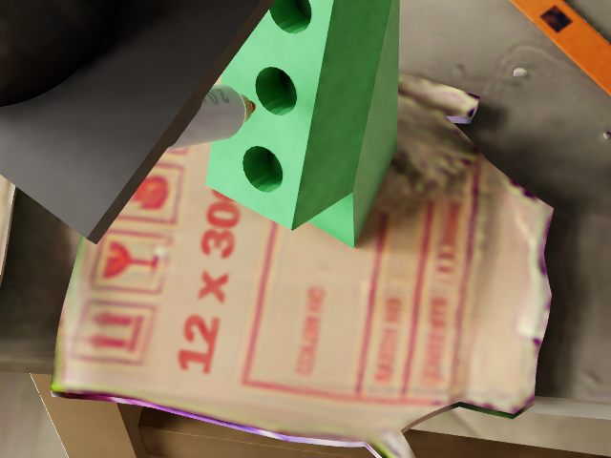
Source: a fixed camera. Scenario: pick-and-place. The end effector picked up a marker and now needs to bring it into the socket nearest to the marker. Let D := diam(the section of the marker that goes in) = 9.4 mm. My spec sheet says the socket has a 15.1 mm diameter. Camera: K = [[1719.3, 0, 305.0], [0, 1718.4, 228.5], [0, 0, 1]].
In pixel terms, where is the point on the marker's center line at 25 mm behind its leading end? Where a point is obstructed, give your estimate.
(210, 113)

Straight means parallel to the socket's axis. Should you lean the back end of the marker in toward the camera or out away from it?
away

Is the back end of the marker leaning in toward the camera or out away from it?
toward

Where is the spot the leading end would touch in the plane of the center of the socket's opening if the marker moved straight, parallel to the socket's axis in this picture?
(273, 95)

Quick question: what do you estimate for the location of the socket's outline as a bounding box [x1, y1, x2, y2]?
[255, 66, 297, 115]

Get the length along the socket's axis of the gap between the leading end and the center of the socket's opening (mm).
10 mm

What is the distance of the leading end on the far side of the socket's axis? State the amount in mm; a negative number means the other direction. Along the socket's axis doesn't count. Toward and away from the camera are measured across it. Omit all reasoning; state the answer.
2

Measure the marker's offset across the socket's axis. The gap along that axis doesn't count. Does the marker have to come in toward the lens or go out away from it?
in

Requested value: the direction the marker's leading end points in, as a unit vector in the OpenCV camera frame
[0.45, -0.14, 0.88]

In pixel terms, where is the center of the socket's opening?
(275, 91)

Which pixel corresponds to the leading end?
(253, 106)

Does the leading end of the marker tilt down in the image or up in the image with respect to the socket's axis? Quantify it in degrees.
down, 9.1°

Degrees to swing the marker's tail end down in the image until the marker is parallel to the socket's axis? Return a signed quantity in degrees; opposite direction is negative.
9.1

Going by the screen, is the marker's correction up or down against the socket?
The correction is up on the screen.

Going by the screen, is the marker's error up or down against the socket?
The error is down on the screen.
